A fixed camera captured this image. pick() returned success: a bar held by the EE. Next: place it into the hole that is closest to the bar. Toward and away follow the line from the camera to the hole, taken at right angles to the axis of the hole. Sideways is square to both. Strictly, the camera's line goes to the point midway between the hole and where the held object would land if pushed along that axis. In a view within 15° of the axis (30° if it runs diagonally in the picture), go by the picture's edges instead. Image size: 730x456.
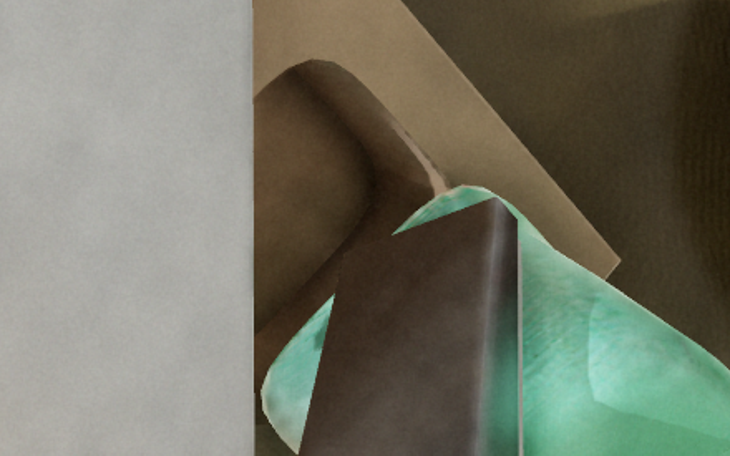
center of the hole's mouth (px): [293, 249]
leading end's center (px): [432, 357]
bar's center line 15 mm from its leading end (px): [490, 409]
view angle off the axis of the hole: 32.8°
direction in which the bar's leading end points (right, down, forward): [-0.27, -0.23, 0.94]
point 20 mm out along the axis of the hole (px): [369, 294]
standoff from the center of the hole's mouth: 3.7 mm
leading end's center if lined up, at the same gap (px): [306, 256]
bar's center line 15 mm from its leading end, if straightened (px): [497, 398]
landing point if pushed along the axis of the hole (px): [417, 348]

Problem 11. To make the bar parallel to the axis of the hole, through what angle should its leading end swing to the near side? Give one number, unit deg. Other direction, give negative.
0.3

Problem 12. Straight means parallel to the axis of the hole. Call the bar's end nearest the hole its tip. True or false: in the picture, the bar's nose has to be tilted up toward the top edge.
False

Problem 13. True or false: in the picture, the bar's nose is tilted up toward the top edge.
True

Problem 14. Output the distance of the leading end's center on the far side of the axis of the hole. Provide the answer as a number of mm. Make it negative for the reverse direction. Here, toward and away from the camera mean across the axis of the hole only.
27.4

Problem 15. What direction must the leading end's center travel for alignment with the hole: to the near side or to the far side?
near side
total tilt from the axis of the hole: 6.6°
